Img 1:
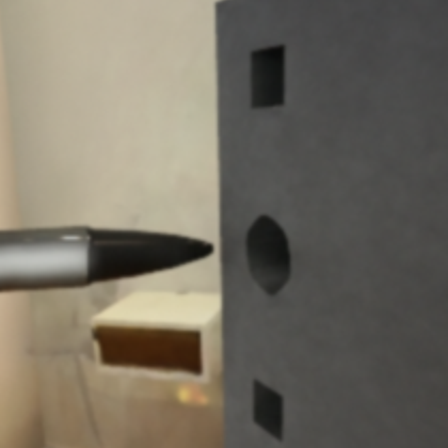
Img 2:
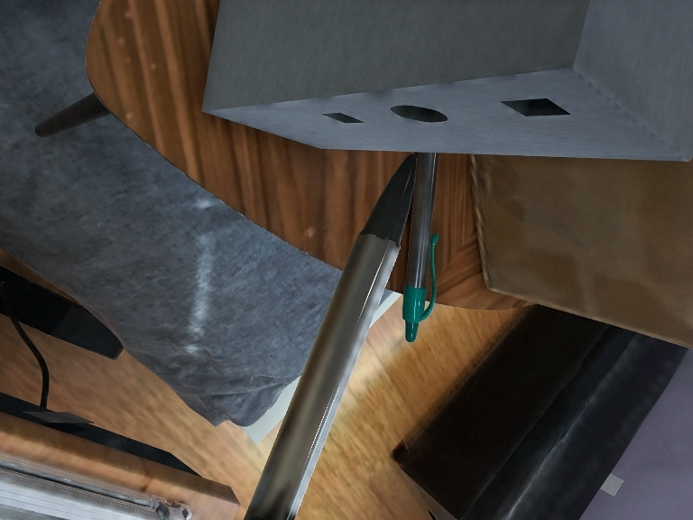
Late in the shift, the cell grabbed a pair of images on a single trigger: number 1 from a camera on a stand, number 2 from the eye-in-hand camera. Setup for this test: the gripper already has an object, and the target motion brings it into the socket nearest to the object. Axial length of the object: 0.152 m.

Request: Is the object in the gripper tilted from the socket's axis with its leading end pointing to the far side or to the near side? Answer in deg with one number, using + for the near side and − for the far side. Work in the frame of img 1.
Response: 13.5

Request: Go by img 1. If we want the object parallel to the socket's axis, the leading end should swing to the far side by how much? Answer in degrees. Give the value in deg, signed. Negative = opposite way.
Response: 13.5

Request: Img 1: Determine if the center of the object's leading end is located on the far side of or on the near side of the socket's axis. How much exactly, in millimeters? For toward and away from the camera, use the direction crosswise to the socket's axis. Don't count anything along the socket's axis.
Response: 0.5 mm to the far side

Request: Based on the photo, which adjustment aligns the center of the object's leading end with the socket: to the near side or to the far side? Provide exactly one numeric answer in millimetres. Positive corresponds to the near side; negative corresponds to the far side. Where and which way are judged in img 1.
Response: 0.5

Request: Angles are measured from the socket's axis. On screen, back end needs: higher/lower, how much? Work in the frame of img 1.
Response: Lower, 6.2°

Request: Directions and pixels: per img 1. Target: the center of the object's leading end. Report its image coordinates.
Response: [212, 248]

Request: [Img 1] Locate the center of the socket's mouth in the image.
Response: [267, 255]

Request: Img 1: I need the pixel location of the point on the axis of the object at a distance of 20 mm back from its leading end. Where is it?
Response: [79, 255]

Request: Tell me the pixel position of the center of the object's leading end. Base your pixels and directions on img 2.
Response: [412, 155]

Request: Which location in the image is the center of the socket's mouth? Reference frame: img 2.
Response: [418, 114]

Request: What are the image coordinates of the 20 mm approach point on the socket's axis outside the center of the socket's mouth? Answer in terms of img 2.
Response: [397, 210]

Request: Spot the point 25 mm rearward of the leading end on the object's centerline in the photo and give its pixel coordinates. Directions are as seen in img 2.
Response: [368, 270]

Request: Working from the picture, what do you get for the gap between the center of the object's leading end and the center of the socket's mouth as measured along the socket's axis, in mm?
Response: 8.7

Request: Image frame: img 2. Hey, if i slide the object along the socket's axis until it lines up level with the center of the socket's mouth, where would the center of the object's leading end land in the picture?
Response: [422, 112]

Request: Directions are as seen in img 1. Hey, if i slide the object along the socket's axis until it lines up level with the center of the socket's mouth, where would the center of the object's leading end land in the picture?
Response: [262, 240]
